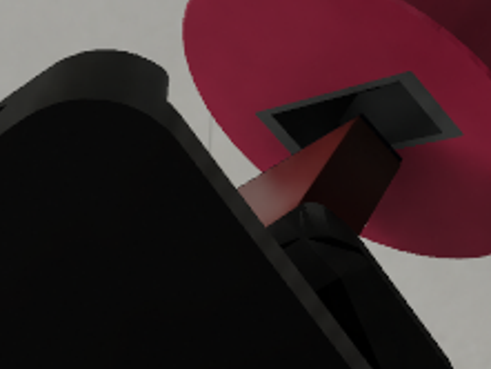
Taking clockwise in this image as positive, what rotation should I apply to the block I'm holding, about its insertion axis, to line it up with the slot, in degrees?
+7°
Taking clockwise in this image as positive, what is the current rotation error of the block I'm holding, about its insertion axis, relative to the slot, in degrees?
-7°
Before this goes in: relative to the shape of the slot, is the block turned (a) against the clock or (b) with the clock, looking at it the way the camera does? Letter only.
a
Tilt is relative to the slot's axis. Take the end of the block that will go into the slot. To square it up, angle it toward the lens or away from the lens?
Toward the lens
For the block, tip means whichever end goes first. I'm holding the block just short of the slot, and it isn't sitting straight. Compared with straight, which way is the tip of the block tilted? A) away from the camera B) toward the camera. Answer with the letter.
A
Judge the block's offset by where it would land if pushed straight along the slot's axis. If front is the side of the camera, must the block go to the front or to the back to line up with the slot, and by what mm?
To the front, 7 mm.
